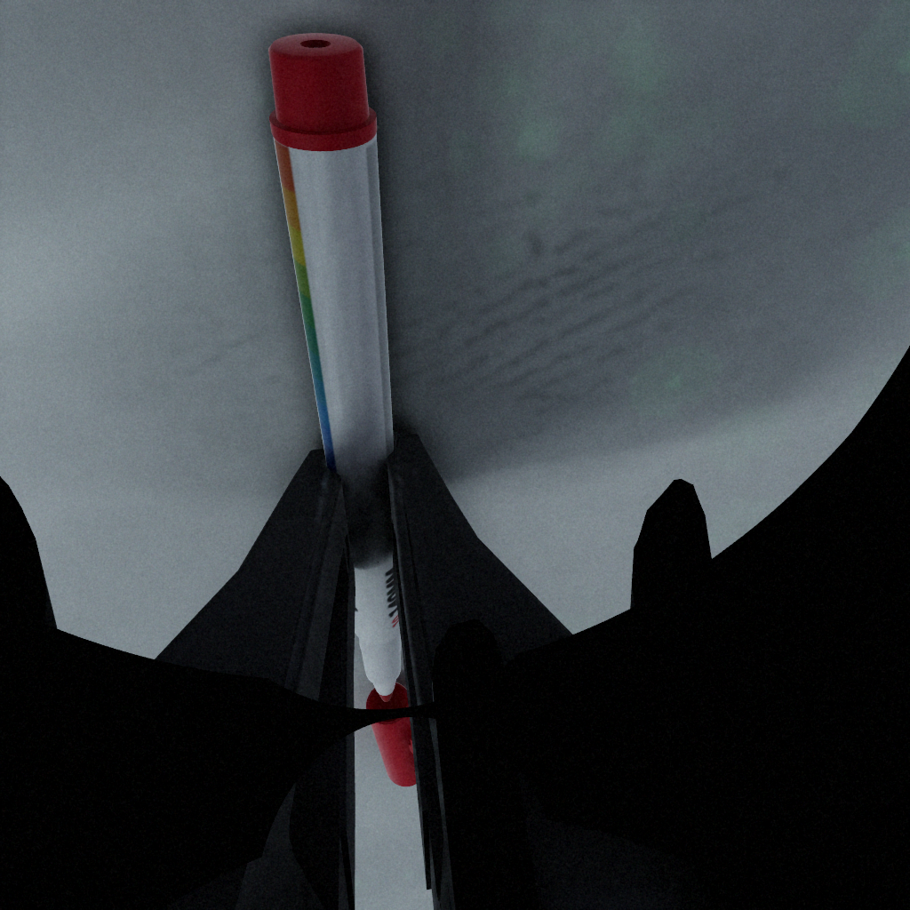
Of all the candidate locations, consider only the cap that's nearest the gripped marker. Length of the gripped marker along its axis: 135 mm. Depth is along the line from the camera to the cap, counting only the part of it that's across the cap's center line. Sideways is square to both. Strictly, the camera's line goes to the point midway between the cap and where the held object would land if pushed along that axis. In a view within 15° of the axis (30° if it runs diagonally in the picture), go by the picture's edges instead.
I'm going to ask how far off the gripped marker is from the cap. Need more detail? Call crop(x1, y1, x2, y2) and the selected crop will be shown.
crop(330, 630, 440, 740)
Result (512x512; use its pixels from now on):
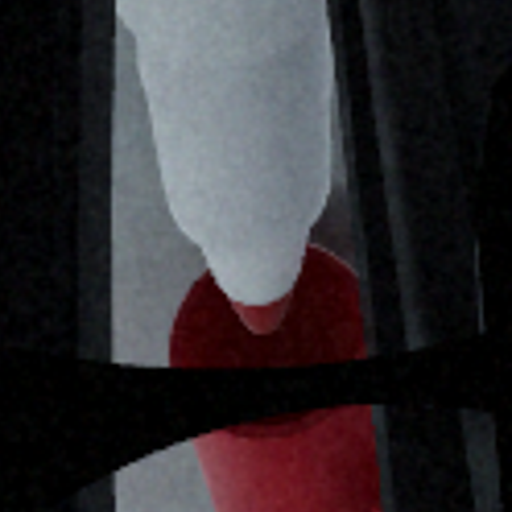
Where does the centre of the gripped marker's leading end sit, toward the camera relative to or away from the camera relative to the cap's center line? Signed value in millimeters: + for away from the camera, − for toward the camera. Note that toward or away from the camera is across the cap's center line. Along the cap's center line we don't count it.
0
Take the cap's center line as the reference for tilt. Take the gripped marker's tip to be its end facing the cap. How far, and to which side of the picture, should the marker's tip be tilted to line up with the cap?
5° to the right
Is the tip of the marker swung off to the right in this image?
No.
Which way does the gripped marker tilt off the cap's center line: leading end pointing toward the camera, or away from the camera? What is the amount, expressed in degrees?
Away, 2°
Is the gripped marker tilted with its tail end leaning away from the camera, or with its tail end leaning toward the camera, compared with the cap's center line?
Toward
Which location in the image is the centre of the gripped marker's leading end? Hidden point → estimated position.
(263, 321)
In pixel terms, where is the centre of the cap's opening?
(271, 337)
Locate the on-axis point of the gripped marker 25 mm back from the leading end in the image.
(236, 79)
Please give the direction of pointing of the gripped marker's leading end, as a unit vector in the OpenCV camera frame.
[-0.03, 0.71, 0.71]
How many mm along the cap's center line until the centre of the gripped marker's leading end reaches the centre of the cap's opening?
3 mm
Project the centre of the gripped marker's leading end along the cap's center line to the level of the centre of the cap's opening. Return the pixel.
(271, 344)
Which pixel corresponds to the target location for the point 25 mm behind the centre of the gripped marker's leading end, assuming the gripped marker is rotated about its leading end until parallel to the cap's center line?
(185, 76)
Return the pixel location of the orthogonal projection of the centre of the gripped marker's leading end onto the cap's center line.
(263, 314)
